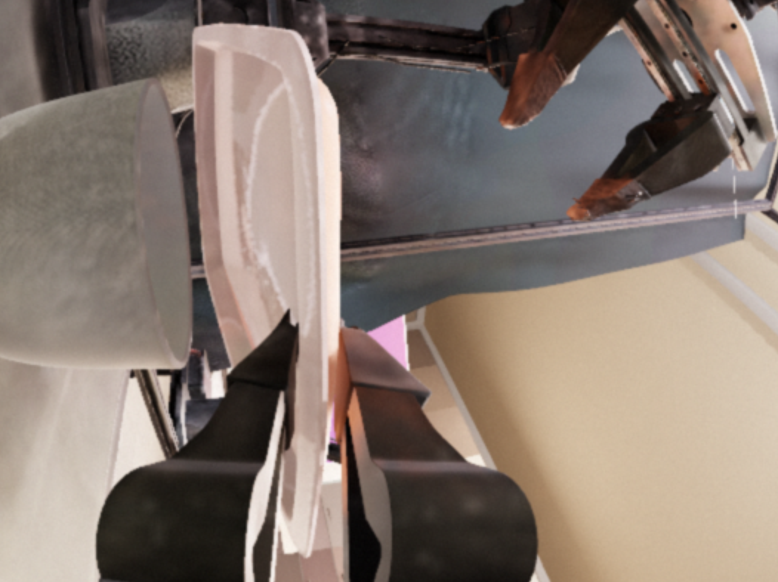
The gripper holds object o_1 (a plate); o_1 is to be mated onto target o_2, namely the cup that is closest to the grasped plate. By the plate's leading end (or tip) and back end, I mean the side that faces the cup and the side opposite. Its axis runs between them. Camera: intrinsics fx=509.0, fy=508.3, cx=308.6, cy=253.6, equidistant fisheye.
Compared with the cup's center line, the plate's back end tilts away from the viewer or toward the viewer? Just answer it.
Away
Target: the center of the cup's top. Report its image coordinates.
[171, 222]
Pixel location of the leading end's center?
[220, 222]
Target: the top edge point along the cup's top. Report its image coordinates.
[160, 79]
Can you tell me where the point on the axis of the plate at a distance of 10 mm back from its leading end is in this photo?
[246, 219]
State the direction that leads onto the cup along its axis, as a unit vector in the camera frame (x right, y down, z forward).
[-0.99, 0.10, -0.11]
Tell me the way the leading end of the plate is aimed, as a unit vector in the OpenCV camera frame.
[-0.95, 0.11, -0.28]
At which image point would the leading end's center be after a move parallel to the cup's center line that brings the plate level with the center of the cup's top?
[164, 228]
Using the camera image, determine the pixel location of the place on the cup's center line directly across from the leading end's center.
[222, 216]
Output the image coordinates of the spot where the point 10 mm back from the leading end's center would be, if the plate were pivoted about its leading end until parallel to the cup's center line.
[246, 219]
